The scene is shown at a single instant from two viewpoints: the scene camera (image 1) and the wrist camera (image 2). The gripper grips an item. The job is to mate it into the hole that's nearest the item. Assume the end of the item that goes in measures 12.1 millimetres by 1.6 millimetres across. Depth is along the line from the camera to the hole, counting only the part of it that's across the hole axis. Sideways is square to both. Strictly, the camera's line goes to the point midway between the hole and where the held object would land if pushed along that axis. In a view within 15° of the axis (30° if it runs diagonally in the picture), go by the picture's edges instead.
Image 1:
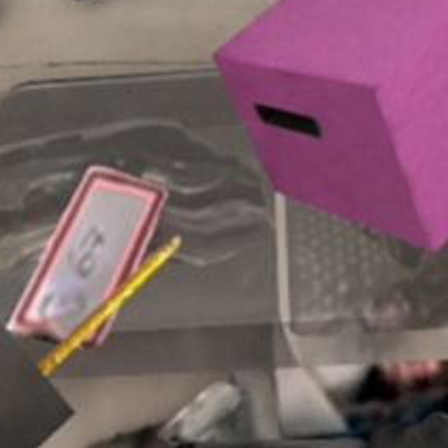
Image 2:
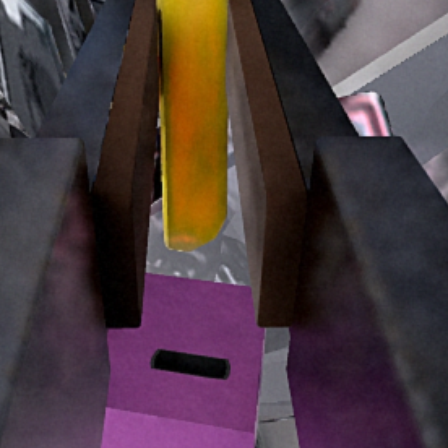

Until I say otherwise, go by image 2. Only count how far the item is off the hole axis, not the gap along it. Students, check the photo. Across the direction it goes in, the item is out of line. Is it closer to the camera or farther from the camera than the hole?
Farther
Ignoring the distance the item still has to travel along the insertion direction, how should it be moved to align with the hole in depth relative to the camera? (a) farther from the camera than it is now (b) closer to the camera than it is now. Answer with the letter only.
b
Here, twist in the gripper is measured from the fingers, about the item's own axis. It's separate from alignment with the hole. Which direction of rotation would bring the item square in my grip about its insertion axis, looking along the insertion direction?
Clockwise
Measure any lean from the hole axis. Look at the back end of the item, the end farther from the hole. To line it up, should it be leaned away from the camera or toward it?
Toward it
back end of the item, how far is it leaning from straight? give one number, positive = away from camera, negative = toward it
+1.7°
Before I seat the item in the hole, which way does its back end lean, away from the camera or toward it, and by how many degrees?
Away from the camera, by 1.7 degrees.
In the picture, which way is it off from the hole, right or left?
right
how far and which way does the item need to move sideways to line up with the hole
1.6 mm left
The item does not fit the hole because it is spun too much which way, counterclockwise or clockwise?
counterclockwise
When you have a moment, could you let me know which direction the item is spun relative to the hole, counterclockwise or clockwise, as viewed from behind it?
Counterclockwise
